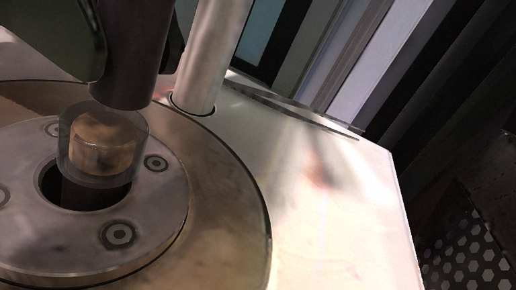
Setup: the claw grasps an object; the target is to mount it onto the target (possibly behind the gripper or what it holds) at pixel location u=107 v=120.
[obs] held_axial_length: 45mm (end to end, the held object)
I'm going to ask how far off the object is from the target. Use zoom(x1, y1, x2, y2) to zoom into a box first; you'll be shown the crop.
zoom(0, 0, 250, 250)
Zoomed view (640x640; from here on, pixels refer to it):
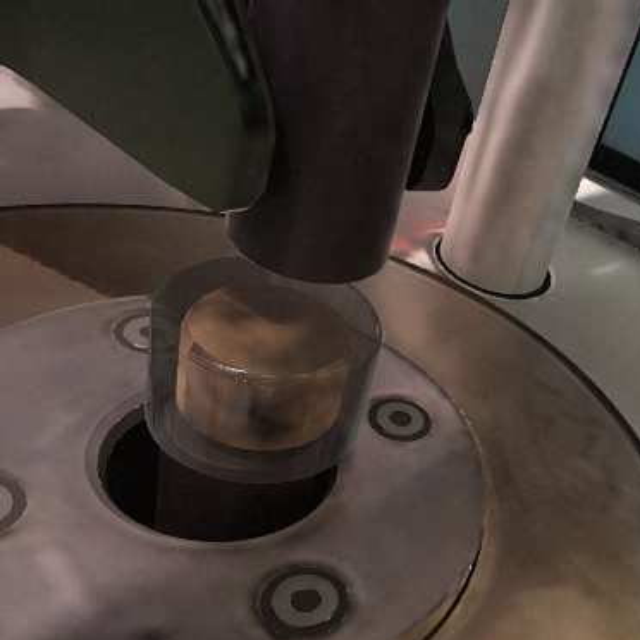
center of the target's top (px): (275, 309)
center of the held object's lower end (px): (309, 243)
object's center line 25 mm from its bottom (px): (345, 40)
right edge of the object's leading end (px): (387, 258)
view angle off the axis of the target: 53.4°
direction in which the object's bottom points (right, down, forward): [-0.39, 0.75, 0.54]
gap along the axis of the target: 5.8 mm
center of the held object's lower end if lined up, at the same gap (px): (281, 268)
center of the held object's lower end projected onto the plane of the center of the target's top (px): (302, 282)

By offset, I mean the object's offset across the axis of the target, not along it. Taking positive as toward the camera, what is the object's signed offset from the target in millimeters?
-6.4 mm

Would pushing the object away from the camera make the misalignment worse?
Yes

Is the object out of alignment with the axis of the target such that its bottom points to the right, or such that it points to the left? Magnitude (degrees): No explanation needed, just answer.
left, 0.2°

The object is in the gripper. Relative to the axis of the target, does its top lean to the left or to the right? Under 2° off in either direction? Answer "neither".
neither
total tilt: 0.2°
